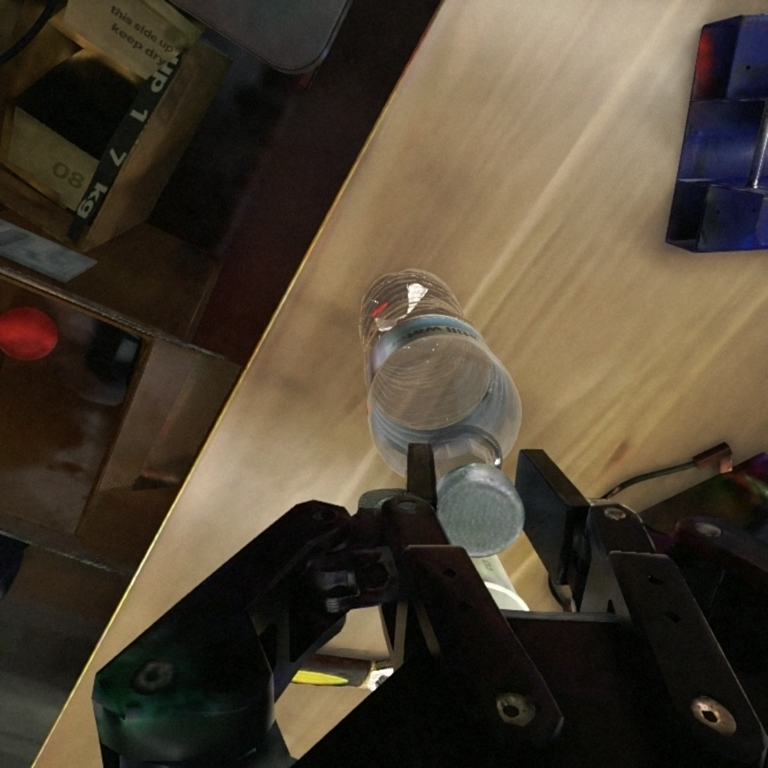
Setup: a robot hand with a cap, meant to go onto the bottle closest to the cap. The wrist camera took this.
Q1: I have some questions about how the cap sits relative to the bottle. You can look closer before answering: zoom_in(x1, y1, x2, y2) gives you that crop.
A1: zoom_in(380, 370, 580, 570)
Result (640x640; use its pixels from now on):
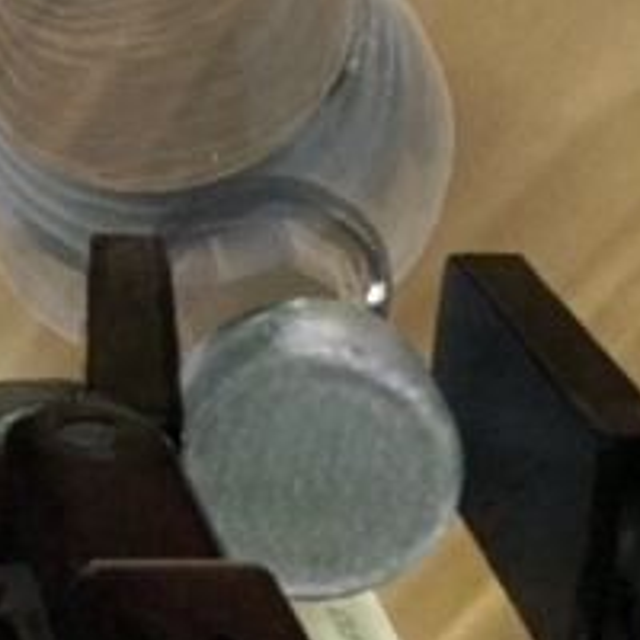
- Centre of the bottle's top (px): (275, 342)
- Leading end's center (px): (301, 422)
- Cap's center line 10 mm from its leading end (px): (320, 484)
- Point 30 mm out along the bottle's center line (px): (337, 531)
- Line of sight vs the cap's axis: 34°
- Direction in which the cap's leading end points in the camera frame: [-0.02, -0.36, 0.93]
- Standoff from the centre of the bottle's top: 22 mm
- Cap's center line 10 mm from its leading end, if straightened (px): (324, 491)
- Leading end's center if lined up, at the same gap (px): (318, 474)
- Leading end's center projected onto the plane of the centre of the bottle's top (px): (258, 293)
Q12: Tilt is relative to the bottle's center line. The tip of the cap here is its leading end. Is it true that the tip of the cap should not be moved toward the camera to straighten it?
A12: No
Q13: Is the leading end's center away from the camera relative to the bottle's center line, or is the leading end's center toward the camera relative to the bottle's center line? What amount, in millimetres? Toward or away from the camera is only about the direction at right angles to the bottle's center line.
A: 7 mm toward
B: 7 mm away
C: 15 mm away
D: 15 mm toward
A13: A
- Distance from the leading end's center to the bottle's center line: 7 mm
